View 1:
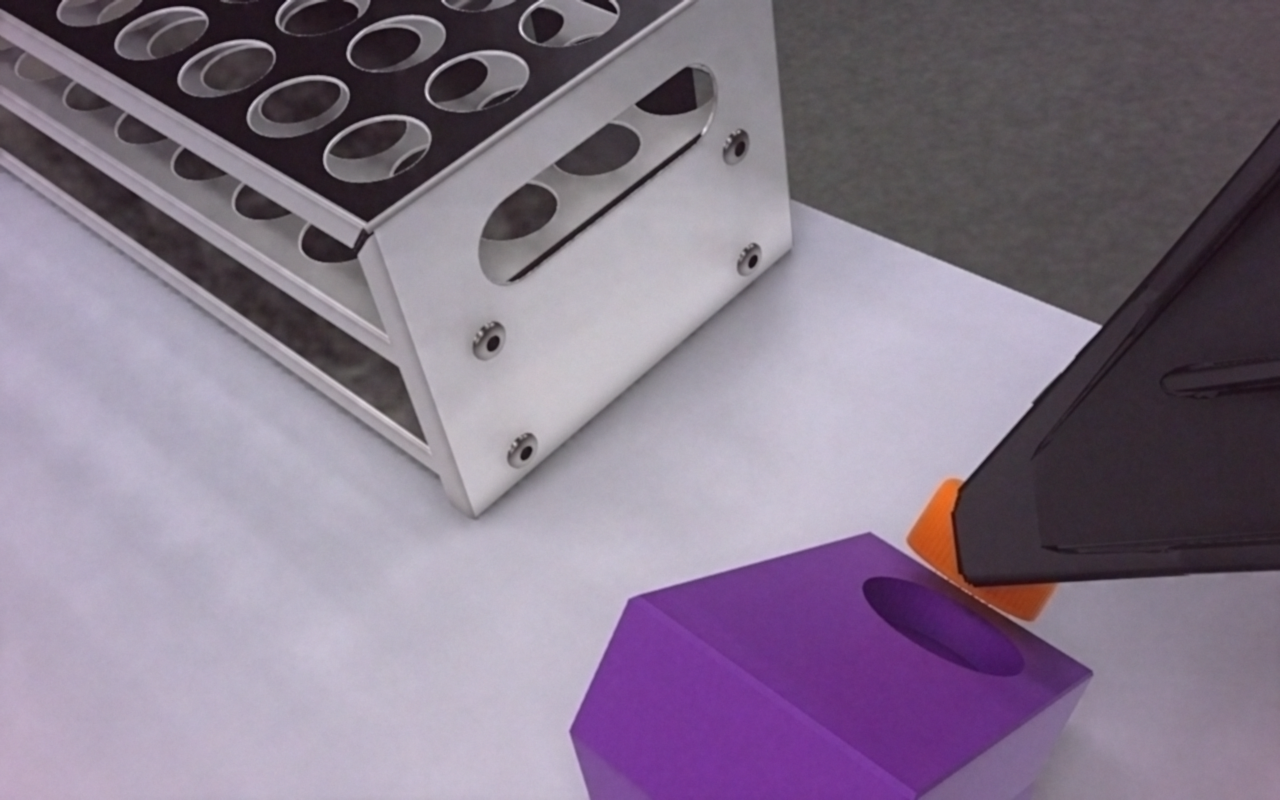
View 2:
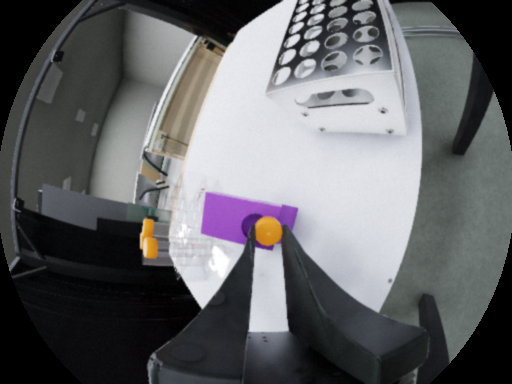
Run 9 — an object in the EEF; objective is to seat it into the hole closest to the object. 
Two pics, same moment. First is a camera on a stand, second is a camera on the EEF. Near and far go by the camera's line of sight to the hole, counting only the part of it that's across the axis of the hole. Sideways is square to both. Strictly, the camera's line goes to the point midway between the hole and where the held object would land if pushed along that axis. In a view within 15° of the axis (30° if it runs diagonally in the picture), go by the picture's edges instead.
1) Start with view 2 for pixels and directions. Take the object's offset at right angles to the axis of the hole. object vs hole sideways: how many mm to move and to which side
9 mm, left
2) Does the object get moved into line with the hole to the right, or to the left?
left
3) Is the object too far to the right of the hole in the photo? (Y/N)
Y
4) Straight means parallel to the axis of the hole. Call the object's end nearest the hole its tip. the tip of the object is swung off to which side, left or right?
left
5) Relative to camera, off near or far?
Near
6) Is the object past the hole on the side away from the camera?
No
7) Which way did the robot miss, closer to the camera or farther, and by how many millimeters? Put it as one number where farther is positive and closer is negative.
-5 mm
